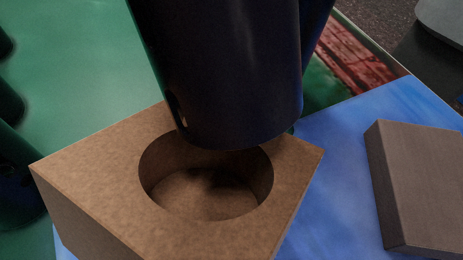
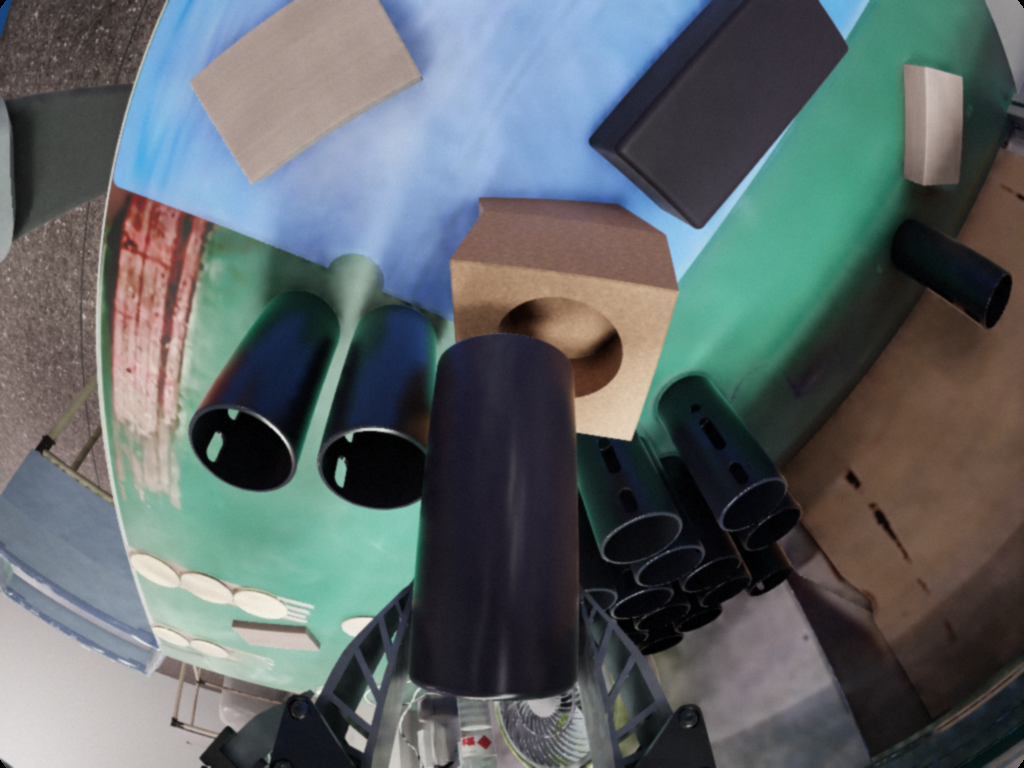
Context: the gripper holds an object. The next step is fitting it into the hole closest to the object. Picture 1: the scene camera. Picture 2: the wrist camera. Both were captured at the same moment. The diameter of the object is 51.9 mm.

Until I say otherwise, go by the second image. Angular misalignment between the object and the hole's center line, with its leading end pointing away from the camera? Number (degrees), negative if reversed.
-15

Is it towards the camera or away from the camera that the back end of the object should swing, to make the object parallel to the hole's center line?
Towards
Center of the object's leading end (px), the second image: [505, 372]
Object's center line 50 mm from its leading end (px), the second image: [499, 500]
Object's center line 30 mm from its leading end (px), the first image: [222, 37]
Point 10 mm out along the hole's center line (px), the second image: [554, 368]
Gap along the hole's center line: 16.4 mm
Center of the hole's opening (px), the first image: [208, 163]
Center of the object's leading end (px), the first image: [237, 110]
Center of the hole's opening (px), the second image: [557, 352]
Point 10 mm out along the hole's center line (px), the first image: [210, 143]

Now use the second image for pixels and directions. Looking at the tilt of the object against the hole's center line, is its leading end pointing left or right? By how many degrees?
Left, 12°

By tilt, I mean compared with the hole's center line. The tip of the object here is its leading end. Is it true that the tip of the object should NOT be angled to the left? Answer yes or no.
yes
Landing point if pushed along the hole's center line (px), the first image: [232, 141]
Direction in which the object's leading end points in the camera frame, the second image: [0.03, -0.87, 0.49]
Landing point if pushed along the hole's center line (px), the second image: [513, 345]

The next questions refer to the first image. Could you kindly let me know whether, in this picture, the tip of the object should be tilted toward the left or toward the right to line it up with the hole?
The tip should be tilted toward the left.

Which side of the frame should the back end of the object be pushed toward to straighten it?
Right
